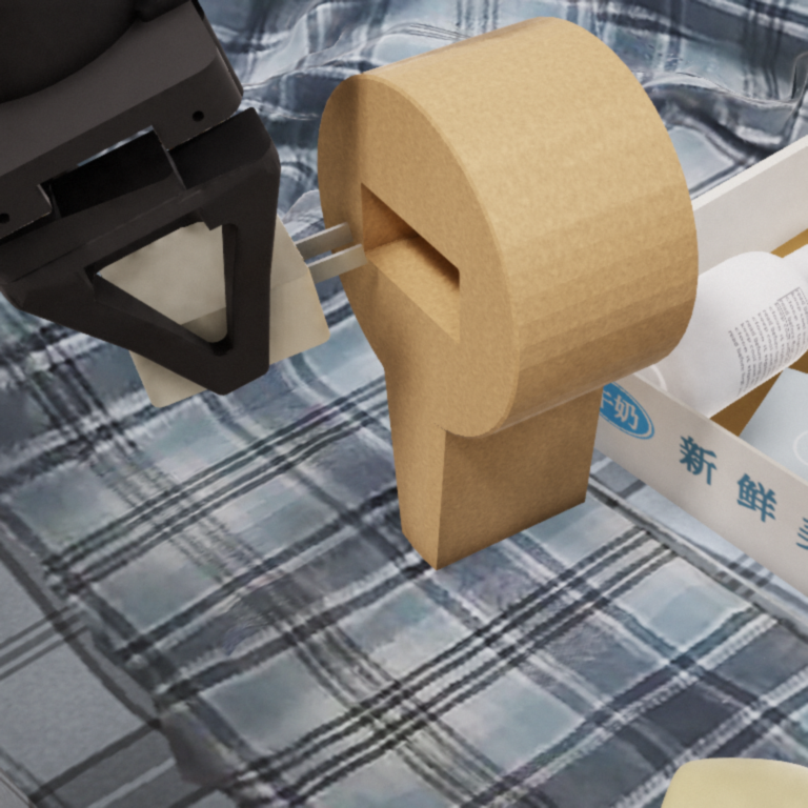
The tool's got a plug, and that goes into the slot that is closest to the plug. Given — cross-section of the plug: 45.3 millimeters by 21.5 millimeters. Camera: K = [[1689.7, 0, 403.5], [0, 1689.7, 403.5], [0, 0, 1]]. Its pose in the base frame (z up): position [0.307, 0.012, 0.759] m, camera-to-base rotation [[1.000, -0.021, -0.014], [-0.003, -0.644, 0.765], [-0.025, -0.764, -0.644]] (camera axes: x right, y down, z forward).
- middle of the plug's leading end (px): (357, 242)
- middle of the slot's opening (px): (409, 261)
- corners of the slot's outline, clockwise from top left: (360, 181), (459, 269), (459, 345), (364, 254)
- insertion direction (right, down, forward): [0.85, -0.35, 0.39]
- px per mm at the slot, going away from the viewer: 1.6
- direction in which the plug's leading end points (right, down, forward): [0.92, -0.37, 0.11]
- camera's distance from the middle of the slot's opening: 43.0 cm
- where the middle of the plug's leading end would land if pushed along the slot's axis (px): (365, 239)

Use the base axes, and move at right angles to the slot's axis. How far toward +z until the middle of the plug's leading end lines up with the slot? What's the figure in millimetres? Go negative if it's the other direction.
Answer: +5.9

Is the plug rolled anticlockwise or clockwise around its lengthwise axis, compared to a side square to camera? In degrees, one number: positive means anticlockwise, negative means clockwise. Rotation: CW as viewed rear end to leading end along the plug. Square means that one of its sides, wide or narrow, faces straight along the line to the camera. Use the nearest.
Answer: -32.1

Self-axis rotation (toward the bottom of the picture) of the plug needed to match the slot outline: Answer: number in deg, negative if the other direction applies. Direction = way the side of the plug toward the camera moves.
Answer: +6.4

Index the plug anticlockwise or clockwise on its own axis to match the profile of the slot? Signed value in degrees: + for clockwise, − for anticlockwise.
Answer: +6.4

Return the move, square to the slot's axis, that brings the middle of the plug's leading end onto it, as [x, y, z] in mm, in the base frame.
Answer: [11.6, -19.1, 5.9]

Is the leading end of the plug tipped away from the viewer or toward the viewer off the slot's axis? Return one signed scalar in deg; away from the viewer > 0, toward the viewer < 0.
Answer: -16.1

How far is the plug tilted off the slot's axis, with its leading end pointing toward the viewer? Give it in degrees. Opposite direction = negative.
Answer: +16.1

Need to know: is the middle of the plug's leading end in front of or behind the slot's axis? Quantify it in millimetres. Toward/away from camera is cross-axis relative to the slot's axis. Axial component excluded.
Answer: behind, 21.1 mm

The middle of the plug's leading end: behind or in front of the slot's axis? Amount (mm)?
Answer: behind, 21.1 mm

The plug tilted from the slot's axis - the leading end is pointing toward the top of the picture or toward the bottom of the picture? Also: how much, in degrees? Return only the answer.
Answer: up, 1.1°

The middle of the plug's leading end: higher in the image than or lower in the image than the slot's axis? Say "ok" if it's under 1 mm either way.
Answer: higher

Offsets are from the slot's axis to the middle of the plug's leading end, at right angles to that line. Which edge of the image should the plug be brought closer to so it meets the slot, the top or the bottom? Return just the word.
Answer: bottom

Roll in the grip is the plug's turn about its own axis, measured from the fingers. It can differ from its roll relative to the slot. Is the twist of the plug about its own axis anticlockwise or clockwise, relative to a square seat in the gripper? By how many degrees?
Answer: anticlockwise, 5.6°

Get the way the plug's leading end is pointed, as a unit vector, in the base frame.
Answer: [0.93, 0.33, 0.19]
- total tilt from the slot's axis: 16.1°
